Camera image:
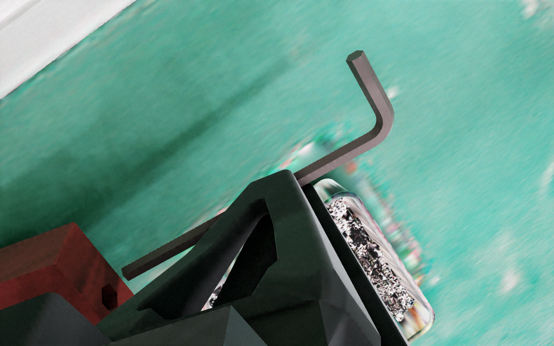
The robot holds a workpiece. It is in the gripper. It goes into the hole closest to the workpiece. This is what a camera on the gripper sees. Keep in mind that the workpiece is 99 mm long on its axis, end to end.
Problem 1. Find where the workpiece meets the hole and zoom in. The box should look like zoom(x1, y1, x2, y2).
zoom(60, 176, 230, 346)
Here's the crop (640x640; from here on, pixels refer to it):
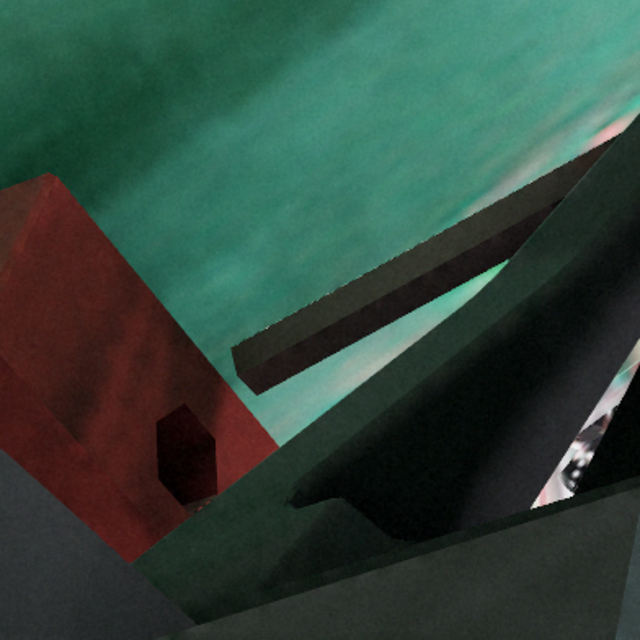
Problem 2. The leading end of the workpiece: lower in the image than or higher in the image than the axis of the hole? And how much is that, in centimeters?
Higher, 0.57 cm
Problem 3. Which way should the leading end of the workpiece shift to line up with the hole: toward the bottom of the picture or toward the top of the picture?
Down
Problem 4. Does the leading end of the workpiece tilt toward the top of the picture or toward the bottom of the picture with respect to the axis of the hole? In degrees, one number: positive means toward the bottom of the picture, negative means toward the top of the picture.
10
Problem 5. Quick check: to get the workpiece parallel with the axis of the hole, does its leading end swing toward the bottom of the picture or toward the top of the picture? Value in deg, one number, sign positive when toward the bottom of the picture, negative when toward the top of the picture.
-10
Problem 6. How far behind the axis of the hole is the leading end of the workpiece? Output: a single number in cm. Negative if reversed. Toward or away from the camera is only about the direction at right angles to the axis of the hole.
0.20
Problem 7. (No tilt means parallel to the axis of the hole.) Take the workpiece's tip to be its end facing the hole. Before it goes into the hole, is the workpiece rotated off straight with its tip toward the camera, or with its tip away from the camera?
It's rotated with its tip toward the camera.
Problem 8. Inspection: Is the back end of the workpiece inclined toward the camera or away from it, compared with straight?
The back end is inclined 3° away from the camera.
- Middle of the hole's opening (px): (187,458)
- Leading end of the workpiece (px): (250,367)
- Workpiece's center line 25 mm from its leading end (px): (493,234)
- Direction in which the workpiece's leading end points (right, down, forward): [-0.86, 0.48, 0.18]
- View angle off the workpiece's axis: 62°
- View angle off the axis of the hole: 57°
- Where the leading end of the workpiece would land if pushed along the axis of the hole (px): (181,391)
